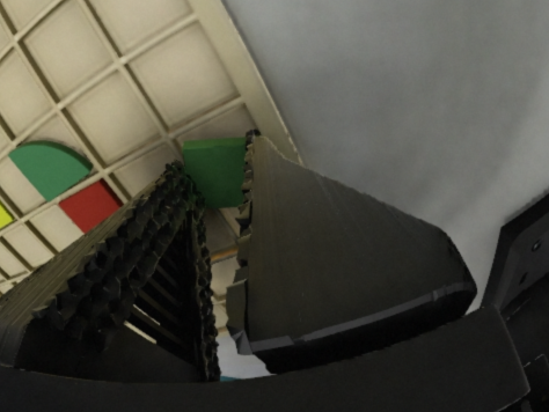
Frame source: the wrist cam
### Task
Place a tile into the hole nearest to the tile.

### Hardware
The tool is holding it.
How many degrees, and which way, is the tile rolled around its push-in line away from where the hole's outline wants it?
24° clockwise.
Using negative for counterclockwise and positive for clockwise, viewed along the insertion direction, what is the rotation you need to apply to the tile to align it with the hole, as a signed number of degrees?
-24°
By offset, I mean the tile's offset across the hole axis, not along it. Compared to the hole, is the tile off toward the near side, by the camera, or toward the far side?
Toward the far side, 4 mm.
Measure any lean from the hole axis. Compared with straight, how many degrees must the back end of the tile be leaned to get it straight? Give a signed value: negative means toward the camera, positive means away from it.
-5°
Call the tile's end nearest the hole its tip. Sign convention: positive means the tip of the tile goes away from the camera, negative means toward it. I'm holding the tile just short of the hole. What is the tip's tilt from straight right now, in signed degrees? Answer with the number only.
-5
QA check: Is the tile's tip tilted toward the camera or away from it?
The tip is tilted 5° toward the camera.
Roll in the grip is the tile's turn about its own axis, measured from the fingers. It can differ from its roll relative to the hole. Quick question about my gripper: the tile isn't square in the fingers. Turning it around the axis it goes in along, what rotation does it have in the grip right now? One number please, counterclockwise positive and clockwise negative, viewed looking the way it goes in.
-18°
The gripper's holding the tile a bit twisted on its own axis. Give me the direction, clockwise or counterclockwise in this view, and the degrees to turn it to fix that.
Counterclockwise, 18°
